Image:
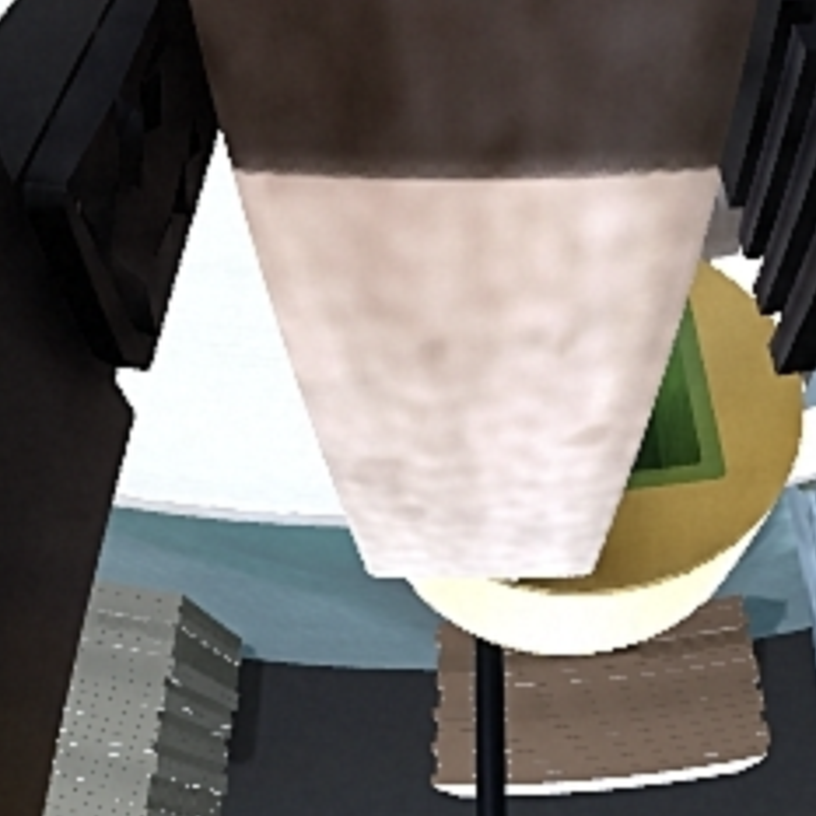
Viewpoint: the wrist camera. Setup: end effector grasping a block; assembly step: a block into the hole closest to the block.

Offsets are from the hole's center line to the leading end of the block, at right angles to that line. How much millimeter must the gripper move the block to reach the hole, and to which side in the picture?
14.9 mm to the right
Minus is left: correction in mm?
14.9 mm
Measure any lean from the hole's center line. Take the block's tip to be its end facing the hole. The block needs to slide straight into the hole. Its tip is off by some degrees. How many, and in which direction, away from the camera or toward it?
2 degrees, away from the camera.
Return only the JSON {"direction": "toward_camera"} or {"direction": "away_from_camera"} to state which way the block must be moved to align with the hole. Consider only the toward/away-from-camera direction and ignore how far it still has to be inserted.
{"direction": "away_from_camera"}
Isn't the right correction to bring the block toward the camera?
No
